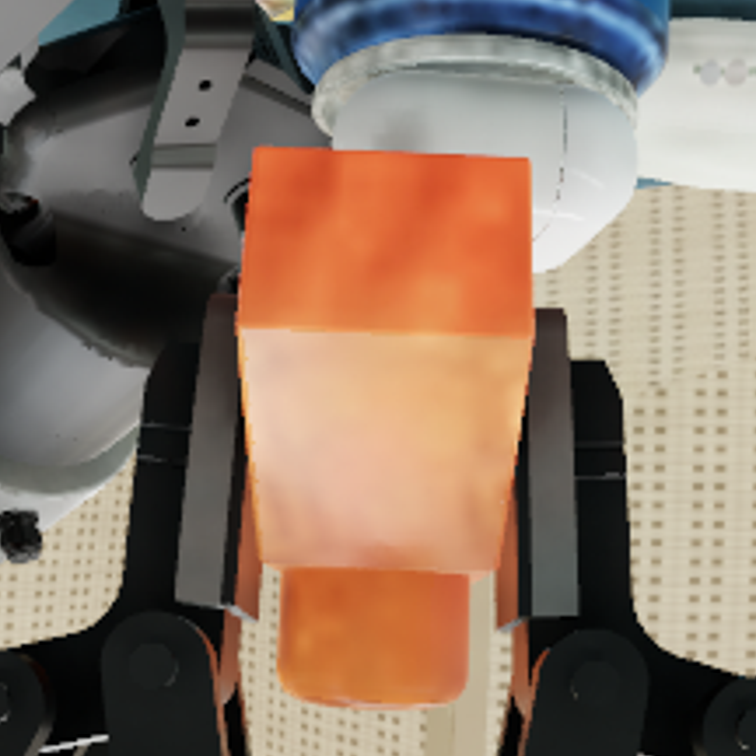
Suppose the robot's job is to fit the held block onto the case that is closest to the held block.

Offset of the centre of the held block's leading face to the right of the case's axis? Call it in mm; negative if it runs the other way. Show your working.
Leading end at (390, 254), case at (470, 246)
Gap along the axis ≈ 7.2 mm
Pushed straight on, it lands at (393, 201)
Its miss has a component of 79.1 px left
Scale that way ≈ 6.88 px/mm
Offset = 79.1 / 6.88 = 11.5 mm
So: -11.5
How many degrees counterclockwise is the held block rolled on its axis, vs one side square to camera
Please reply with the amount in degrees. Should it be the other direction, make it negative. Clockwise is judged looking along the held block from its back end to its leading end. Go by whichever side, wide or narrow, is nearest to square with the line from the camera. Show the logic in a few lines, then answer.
Across its leading end, its midline runs from (279, 249) to (500, 258)
Square to the camera, that would run from (279, 249) to (500, 259)
So it's rolled about 0°
So: 0
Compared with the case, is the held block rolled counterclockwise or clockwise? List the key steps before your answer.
Across its leading end, its midline runs from (279, 249) to (500, 258)
Matched to the case, that would run from (279, 247) to (499, 261)
So it's rolled about 4° counterclockwise
So: counterclockwise
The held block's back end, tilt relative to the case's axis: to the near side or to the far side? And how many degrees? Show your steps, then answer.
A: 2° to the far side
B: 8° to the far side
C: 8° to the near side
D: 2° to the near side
If it were straight, the held block would be seen about 77° from end-on
It's seen about 69° from end-on
Its back end leans 77 - 69 = 8° to the near side, so its leading end points to the far side
So: C
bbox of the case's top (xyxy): [358, 204, 611, 278]
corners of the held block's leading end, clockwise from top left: (253, 143), (532, 155), (480, 326), (297, 319)
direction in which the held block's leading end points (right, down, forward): [0.02, -0.92, 0.38]
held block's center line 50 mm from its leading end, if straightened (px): (370, 636)
